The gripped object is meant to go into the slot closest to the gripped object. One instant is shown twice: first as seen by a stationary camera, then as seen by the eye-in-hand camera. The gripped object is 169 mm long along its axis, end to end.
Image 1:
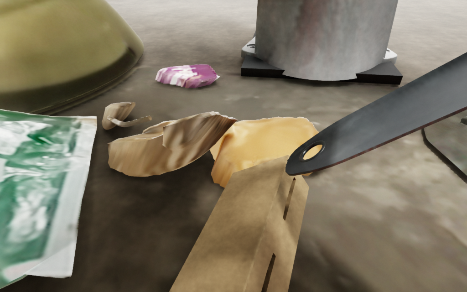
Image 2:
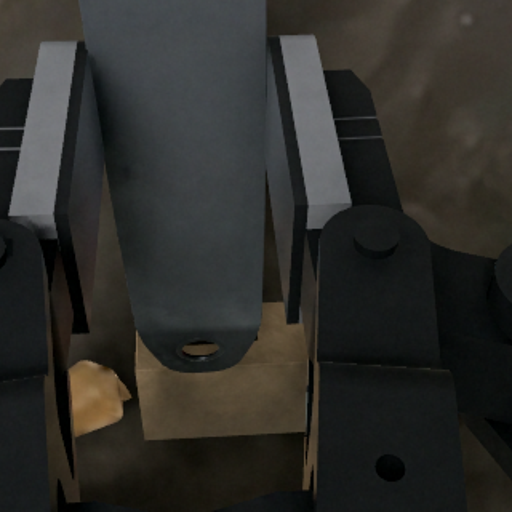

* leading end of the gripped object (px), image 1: [287, 164]
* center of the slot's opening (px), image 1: [289, 196]
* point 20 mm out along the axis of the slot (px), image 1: [341, 184]
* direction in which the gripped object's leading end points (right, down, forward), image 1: [-0.68, 0.42, 0.59]
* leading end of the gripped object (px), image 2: [202, 371]
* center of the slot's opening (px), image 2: [210, 340]
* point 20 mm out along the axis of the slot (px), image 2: [208, 286]
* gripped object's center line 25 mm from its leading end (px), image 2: [198, 314]
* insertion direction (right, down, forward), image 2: [-0.01, 0.70, 0.71]
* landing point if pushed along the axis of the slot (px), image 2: [203, 384]
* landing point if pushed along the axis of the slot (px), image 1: [274, 168]
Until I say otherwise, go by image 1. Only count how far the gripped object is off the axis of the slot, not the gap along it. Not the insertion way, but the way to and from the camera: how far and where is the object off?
5.3 mm too close to the camera
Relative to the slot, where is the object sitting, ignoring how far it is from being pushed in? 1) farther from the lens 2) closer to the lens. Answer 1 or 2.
2
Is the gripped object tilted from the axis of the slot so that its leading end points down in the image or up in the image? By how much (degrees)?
down, 7°
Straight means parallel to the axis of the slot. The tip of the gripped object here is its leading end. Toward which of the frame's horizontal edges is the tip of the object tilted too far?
Toward the bottom edge
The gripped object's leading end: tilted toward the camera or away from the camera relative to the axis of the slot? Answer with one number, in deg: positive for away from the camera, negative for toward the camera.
4
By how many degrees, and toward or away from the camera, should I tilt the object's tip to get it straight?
4 degrees, toward the camera.
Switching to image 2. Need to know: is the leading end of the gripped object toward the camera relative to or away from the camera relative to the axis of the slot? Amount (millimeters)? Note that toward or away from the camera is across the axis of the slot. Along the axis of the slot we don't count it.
toward, 12.4 mm
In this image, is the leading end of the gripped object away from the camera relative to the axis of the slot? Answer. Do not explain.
no
